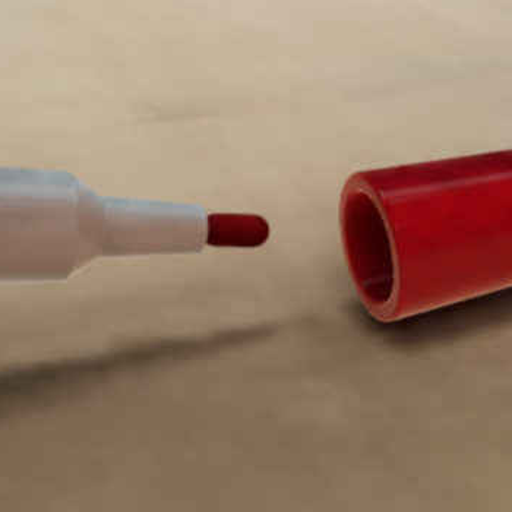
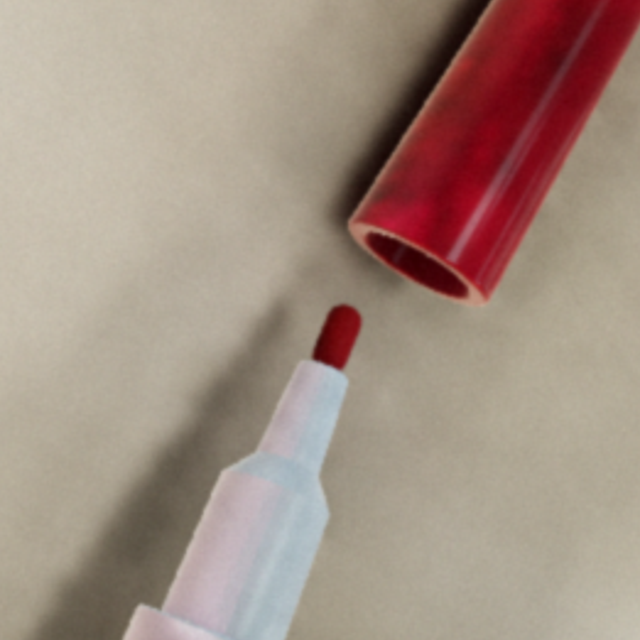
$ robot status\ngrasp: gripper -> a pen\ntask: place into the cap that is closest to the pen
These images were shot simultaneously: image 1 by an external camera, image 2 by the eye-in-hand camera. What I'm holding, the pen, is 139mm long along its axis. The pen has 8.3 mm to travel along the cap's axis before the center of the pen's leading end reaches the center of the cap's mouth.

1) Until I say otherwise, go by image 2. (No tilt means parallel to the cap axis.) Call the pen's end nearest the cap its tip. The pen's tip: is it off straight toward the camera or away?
Away, by 10°.
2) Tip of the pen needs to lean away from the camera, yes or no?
No
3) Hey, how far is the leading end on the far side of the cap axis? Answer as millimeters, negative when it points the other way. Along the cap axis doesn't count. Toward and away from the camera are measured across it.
-6.2
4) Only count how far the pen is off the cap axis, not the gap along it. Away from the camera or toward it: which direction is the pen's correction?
Away from the camera.
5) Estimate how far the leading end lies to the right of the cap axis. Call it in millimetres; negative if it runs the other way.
-3.6
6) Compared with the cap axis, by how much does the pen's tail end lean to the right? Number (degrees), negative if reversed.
9
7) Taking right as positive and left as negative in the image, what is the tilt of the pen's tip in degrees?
-9°
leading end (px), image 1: [267, 230]
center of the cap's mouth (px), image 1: [368, 247]
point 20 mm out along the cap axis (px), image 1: [176, 289]
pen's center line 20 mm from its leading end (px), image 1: [64, 226]
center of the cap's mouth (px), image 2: [416, 265]
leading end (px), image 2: [349, 307]
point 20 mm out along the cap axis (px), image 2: [318, 429]
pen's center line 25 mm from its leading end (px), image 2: [255, 542]
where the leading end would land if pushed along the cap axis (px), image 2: [392, 235]
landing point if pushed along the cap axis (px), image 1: [341, 216]
